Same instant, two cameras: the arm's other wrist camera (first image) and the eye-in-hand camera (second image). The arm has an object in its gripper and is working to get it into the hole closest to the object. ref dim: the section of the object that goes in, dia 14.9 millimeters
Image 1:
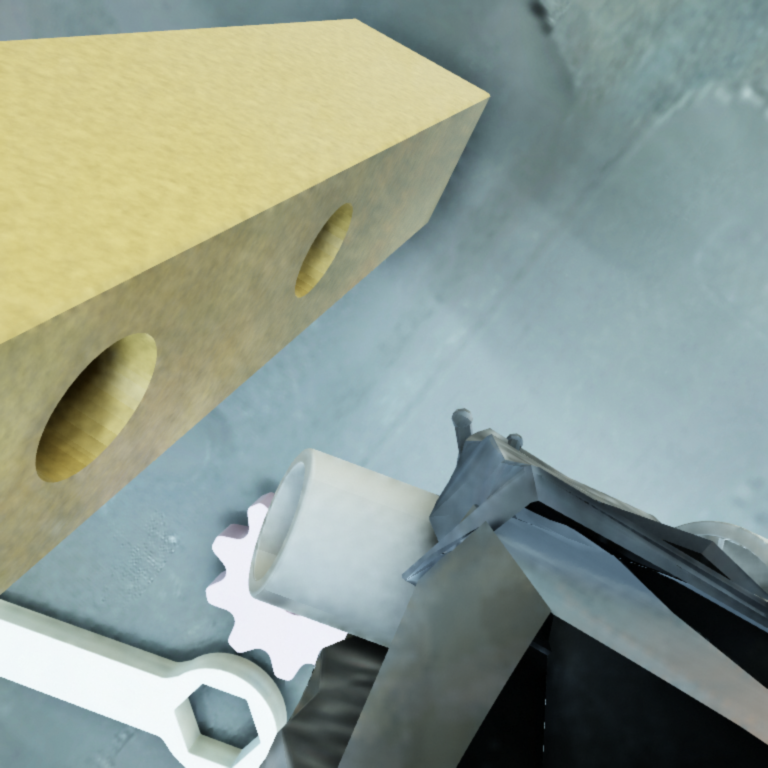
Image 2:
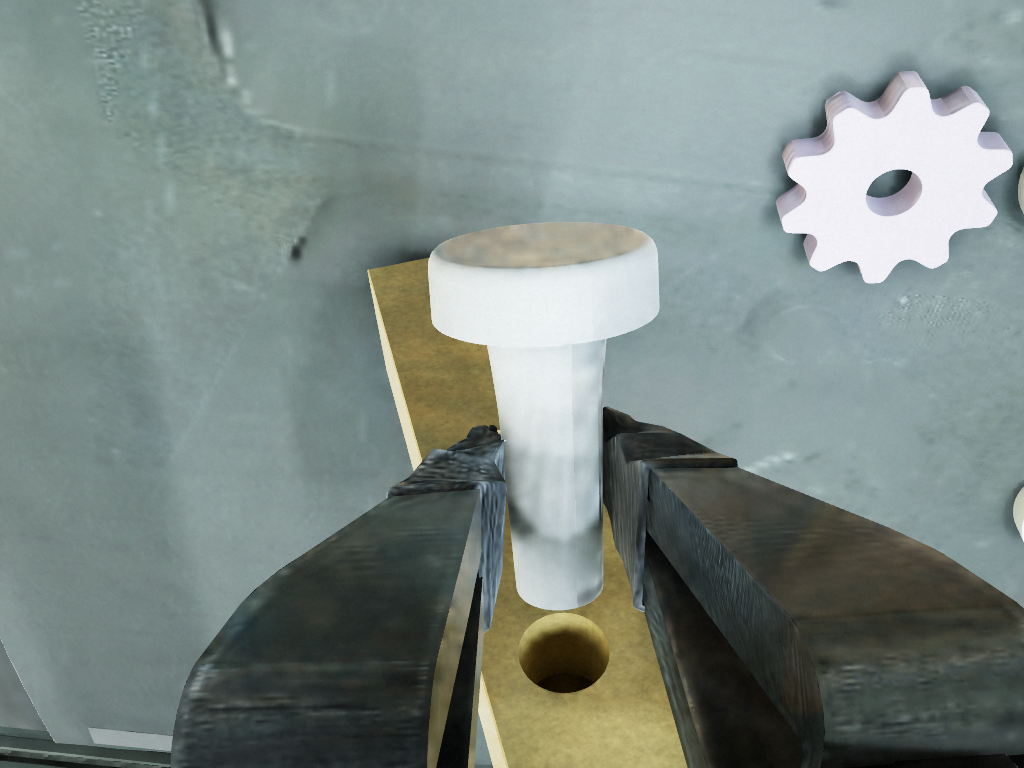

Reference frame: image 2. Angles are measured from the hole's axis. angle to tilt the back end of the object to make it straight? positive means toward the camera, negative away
+21°
